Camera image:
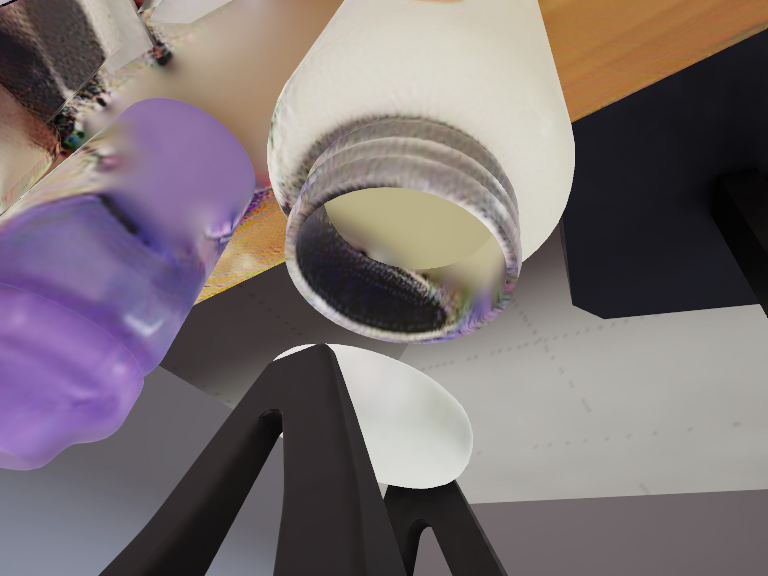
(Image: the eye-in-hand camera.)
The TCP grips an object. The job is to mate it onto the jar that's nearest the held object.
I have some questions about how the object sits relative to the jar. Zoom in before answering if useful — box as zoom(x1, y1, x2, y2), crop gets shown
zoom(140, 130, 550, 540)
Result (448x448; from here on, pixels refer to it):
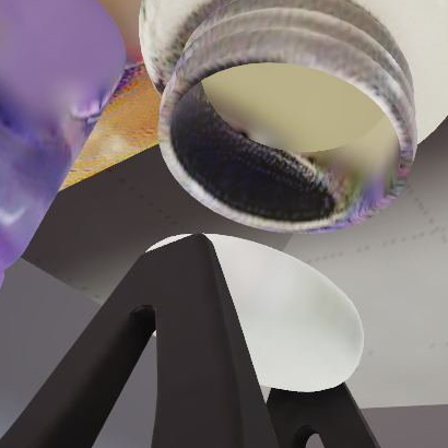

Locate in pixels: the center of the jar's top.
[281, 160]

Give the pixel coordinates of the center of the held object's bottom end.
[254, 286]

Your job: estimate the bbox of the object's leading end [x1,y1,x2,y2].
[159, 227, 357, 332]

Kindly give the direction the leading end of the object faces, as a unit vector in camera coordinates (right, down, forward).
[0.30, -0.76, 0.57]

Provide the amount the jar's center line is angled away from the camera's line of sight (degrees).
47°

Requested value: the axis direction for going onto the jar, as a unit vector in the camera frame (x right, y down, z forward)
[0.15, -0.74, 0.66]

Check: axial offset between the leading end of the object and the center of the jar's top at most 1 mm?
no

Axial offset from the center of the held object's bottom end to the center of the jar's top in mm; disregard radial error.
10 mm

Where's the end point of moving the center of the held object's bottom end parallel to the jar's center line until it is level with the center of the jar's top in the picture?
[262, 248]

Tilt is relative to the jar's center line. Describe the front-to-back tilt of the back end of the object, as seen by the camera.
Leaning away from the camera

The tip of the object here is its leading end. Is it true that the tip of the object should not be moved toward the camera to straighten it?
Yes

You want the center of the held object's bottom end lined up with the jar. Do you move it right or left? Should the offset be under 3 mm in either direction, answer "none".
none

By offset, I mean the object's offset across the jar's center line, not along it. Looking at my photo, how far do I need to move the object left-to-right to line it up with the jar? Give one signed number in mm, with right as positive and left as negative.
+1 mm

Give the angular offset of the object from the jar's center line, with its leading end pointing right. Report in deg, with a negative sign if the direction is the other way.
8

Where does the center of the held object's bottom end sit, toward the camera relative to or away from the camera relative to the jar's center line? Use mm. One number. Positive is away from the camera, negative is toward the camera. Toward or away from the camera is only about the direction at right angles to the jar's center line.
31

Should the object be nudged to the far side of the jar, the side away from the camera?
No
